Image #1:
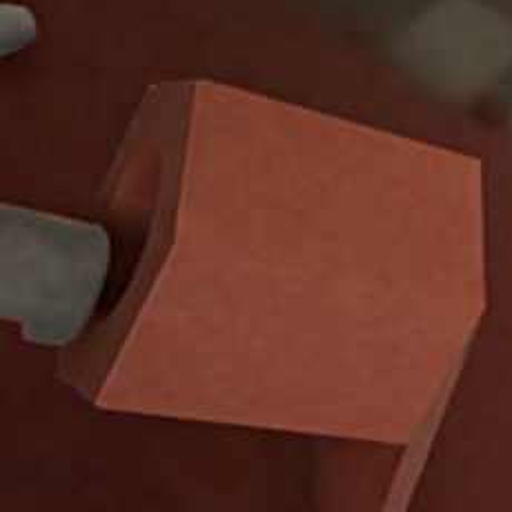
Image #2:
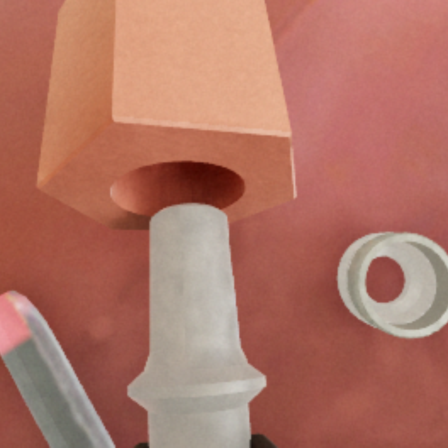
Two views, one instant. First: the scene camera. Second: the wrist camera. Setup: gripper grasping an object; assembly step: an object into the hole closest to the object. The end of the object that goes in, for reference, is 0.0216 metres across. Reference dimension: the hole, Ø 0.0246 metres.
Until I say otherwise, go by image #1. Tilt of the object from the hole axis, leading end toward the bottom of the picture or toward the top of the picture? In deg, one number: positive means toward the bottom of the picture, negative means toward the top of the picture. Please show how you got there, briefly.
Leading end at [87, 286]
10 mm back along its center line: [6, 270]
If it were straight, that would be at [5, 272]
The difference has a component of 2.0 px toward the top of the picture
At about 8.0 px/mm, that's 2.0 / 8.0 = 0.2 mm
Its rear end leans asin(0.2 / 10) = 1° that way, so its leading end points toward the bottom of the picture
Answer: +1

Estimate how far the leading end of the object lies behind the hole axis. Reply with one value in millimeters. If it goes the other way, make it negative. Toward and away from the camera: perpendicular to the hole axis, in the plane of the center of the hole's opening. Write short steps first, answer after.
Image #1: leading end at [87, 286], hole at [123, 230]
Image #2: leading end at [188, 217], hole at [179, 194]
Let g be the gap along the axis, d the offset away from image #1's camera, and s the offset downward in image #1
s ≈ 8.1 mm
In image #1 it looks 2.3 mm out along the axis: 0.97 g + 0.23 d - 0.01 s = 2.3
In image #2 it looks 1.8 mm across the axis (right is positive): -0.64 d + 0.77 s = 1.8
Solving: g = 0.8 mm, d = 6.9 mm
Answer: +6.9
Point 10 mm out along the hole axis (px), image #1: [42, 214]
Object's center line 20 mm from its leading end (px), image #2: [193, 314]
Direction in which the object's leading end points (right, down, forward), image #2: [-0.07, -0.91, 0.41]
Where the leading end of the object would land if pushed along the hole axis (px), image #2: [188, 214]
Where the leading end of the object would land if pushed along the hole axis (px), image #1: [92, 287]

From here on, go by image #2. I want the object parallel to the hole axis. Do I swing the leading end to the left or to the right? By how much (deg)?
0 deg

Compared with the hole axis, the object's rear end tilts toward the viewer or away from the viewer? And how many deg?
Toward, 2 deg
